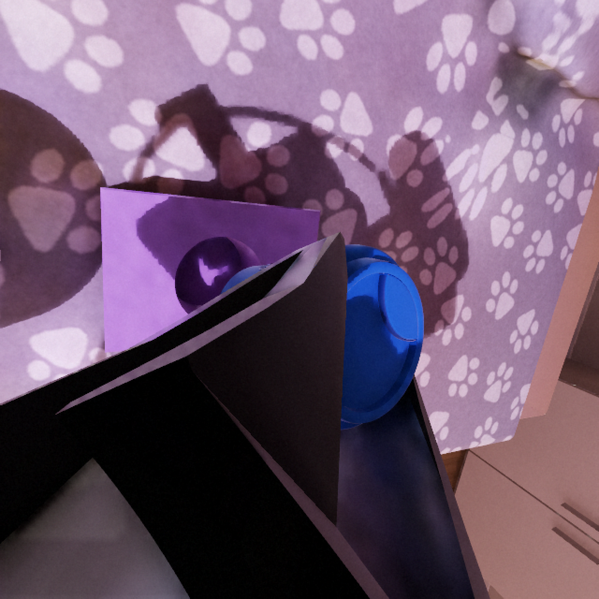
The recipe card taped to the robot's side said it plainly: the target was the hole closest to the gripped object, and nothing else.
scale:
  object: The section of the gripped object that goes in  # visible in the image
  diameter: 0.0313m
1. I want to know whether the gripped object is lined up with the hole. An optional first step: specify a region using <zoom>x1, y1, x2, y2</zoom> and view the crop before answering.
<zoom>100, 190, 430, 520</zoom>
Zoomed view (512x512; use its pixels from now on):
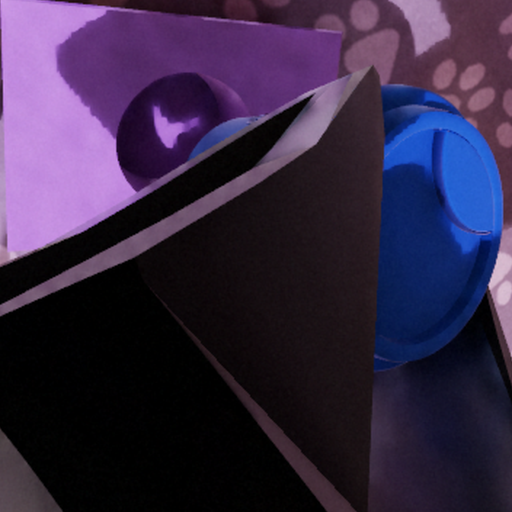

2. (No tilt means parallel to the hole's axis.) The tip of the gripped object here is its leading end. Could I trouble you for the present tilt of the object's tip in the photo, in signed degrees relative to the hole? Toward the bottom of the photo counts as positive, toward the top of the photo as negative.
+6.8°

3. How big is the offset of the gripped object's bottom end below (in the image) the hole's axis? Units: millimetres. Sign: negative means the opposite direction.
2

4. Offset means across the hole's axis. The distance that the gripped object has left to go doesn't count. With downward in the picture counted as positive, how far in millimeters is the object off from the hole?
+2 mm

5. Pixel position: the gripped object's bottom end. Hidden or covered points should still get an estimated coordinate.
(242, 189)

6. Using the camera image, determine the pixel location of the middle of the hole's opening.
(189, 142)

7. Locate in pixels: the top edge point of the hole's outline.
(184, 72)

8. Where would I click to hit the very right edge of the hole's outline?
(254, 135)

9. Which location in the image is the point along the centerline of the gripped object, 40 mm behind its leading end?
(404, 230)

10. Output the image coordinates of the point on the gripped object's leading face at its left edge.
(175, 203)

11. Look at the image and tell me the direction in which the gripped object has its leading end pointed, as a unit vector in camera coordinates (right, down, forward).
[-0.63, -0.11, 0.77]

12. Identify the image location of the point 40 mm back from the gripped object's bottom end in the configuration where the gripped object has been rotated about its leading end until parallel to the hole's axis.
(353, 280)

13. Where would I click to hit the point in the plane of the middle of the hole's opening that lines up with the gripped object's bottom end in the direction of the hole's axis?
(194, 149)
